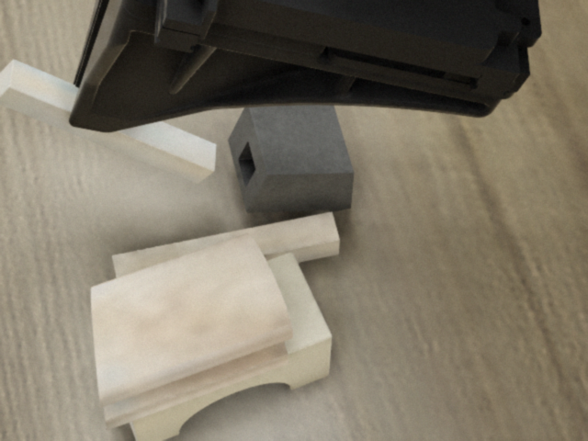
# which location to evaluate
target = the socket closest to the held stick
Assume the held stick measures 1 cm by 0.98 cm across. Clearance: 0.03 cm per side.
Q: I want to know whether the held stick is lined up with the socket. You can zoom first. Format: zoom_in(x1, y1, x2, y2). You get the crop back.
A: zoom_in(80, 50, 310, 280)
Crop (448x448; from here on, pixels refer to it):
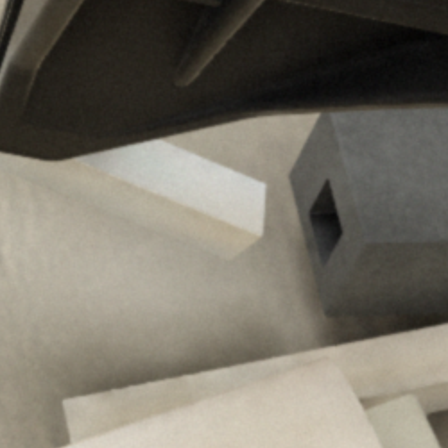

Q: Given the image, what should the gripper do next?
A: Tilt the held stick's back end 21.0° toward the bottom of the picture and 8.3° further from the camera, pivoting on its leading end. Turn it 4.7° anticlockwise, as seen from its back end. Shift the held stick 5.5 mm nearer to the camera. Then guide it straight in.
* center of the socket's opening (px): [325, 222]
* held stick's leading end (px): [248, 223]
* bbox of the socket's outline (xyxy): [308, 176, 342, 269]
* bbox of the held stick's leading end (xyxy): [229, 183, 267, 262]
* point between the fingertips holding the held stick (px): [24, 114]
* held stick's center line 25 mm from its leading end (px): [112, 167]
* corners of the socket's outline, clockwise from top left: [328, 176], [342, 233], [323, 269], [308, 213]
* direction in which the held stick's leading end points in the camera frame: [0.80, 0.32, 0.50]
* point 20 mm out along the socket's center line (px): [205, 225]
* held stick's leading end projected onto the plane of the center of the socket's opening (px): [312, 221]
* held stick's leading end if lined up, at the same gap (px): [260, 224]
